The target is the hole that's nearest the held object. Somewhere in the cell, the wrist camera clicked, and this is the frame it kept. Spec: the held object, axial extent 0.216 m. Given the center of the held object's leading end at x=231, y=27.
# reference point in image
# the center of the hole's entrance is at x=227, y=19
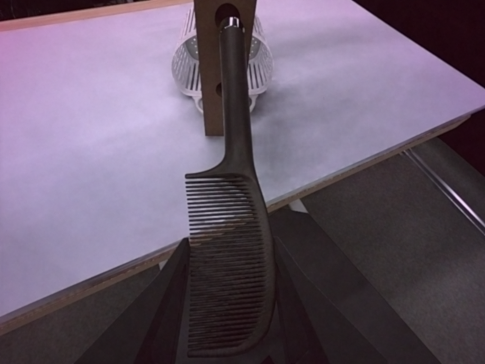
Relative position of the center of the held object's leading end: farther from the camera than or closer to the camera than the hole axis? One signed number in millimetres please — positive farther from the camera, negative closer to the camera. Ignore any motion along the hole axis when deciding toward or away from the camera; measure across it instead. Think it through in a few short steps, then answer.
Leading end at x=231, y=27, hole at x=227, y=19
Gap along the axis ≈ 13.7 mm
Pushed straight in, it lands at x=230, y=18
Its miss has a component of 0.7 px closer to the camera
Scale that way ≈ 1.52 px/mm
Offset = 0.7 / 1.52 = 0.5 mm
Answer: -0.5
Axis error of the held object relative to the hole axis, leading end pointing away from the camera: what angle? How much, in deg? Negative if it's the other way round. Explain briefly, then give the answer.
If it were straight, the held object would be seen about 25° from end-on
It's seen about 41° from end-on
Its rear end leans 41 - 25 = 16° farther from the camera, so its leading end points closer to the camera
Answer: -16
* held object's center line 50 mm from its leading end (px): x=235, y=87
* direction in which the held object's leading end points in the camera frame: [-0.06, -0.98, 0.19]
